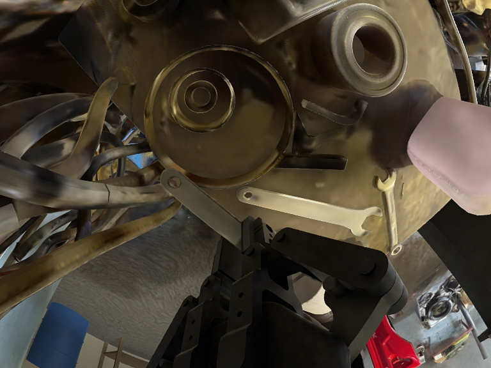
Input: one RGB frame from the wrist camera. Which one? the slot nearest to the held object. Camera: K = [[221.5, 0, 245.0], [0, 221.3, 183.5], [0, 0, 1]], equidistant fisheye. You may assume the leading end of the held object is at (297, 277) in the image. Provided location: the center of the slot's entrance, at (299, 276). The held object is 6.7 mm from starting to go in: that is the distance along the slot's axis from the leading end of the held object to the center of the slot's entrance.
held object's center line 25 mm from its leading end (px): (279, 265)
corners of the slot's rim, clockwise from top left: (287, 283), (311, 266), (313, 269), (288, 286)
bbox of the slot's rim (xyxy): [287, 266, 313, 286]
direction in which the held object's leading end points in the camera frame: [0.69, 0.64, 0.34]
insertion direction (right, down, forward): [0.74, 0.57, 0.37]
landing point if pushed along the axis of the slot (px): (301, 280)
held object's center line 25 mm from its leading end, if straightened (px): (277, 267)
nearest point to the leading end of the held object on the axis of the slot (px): (295, 274)
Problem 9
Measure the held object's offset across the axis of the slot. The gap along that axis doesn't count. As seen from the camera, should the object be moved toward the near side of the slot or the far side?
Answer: far
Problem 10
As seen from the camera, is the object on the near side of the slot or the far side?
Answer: near
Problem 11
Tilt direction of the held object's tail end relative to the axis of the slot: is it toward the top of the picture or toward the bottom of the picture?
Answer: up
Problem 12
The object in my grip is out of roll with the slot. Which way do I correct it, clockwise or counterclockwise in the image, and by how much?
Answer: Clockwise, by 9°.
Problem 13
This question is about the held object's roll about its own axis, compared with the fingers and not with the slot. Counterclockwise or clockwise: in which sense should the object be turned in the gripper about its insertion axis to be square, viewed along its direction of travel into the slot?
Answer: Clockwise
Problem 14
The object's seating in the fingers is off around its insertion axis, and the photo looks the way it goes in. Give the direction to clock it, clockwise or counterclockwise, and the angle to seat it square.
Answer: clockwise, 7°
